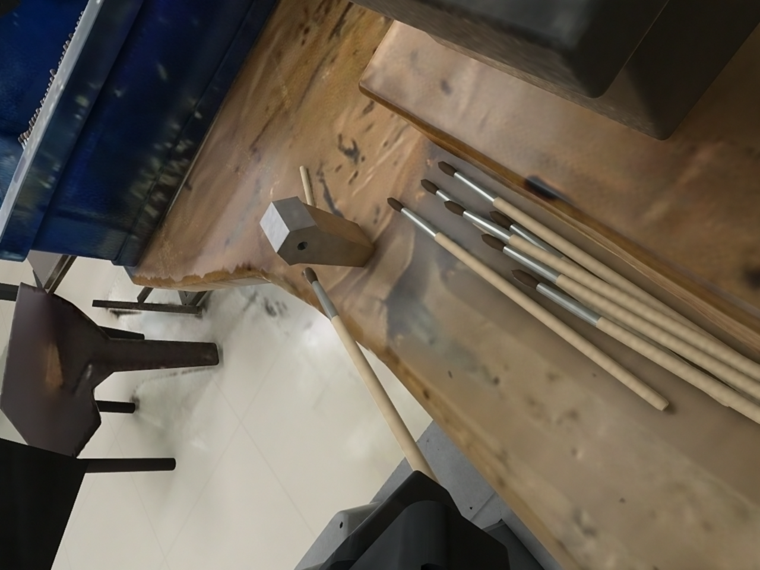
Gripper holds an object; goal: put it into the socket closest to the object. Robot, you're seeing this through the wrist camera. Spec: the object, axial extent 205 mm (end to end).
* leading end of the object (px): [306, 267]
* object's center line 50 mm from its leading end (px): [334, 316]
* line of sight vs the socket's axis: 48 degrees
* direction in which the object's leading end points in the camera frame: [-0.40, -0.53, 0.75]
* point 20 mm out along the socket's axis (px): [315, 268]
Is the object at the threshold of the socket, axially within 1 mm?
no
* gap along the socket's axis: 15.8 mm
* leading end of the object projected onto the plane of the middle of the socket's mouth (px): [295, 250]
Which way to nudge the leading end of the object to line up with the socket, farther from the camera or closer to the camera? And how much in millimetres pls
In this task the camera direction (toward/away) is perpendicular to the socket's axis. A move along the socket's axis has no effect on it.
closer, 0.3 mm
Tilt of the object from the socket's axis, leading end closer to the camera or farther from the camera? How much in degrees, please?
farther, 15 degrees
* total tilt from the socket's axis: 15 degrees
